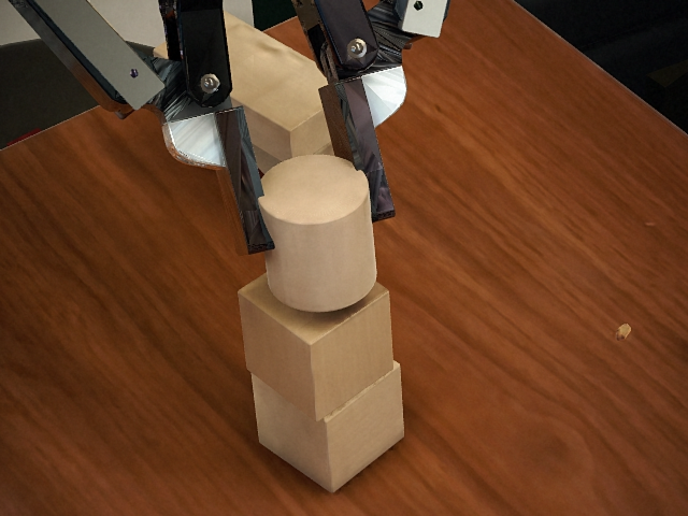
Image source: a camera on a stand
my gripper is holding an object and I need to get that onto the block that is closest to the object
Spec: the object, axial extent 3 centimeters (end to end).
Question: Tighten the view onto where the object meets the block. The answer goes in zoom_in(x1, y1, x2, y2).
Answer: zoom_in(150, 120, 470, 440)
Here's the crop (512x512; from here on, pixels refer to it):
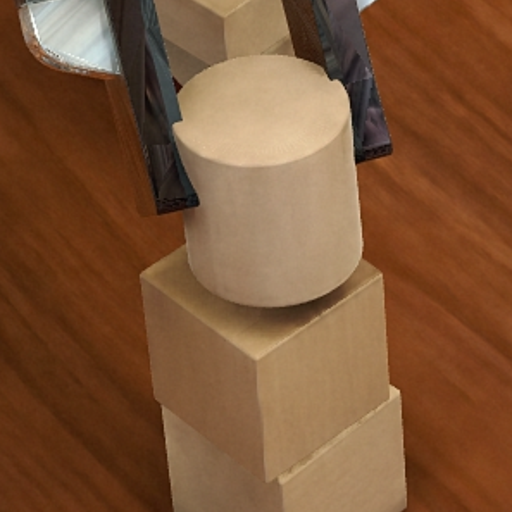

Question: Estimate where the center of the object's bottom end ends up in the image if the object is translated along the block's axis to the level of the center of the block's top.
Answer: [277, 276]

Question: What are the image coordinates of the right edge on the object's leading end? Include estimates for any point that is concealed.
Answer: [363, 243]

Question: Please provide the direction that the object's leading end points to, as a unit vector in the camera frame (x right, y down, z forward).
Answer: [0.07, 0.77, 0.64]

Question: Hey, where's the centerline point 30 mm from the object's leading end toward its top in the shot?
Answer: [260, 107]

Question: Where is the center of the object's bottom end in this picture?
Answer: [275, 251]

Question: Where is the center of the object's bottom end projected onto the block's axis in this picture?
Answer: [258, 246]

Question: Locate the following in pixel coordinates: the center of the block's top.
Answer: [260, 271]

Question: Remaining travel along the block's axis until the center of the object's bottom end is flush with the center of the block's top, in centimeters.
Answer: 0.56 cm

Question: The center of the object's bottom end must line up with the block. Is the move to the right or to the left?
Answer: left

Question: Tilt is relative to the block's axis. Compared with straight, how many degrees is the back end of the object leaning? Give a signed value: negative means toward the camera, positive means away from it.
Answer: +2.7°

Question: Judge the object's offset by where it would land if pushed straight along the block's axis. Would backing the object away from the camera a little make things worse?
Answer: No

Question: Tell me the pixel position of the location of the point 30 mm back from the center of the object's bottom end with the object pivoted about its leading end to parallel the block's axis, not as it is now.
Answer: [264, 112]

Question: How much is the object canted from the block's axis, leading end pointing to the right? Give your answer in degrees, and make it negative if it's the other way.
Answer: 1.1

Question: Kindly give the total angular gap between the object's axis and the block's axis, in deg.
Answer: 2.9°
